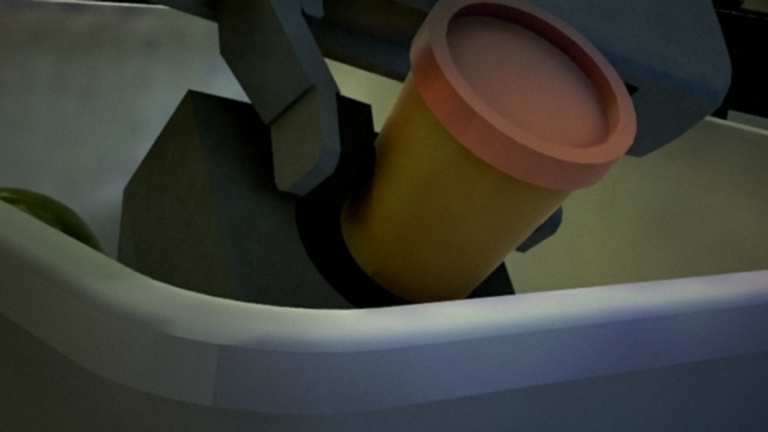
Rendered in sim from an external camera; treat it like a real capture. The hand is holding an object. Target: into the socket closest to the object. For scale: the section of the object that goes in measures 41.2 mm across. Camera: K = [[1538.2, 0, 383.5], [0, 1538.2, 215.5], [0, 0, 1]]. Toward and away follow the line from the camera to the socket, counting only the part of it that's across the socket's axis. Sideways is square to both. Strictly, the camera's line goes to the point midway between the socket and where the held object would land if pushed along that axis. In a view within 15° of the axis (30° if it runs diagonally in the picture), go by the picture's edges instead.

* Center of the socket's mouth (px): (388, 245)
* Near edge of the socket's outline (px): (343, 297)
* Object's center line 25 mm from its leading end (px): (463, 171)
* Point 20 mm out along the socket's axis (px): (435, 189)
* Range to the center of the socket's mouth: 34.2 cm
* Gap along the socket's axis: 0.13 cm
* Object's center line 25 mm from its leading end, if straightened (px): (470, 174)
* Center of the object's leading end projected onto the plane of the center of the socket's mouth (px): (406, 247)
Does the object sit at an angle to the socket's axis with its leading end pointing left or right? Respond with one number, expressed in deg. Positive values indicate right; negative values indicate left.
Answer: 3
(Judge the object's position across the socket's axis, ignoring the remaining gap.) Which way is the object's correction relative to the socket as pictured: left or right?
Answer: Left
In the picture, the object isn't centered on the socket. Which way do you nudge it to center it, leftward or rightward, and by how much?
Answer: Leftward, 3.5 mm
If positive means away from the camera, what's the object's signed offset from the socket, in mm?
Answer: +3.8 mm
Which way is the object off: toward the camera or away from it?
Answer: Away from the camera, 3.8 mm.
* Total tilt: 4°
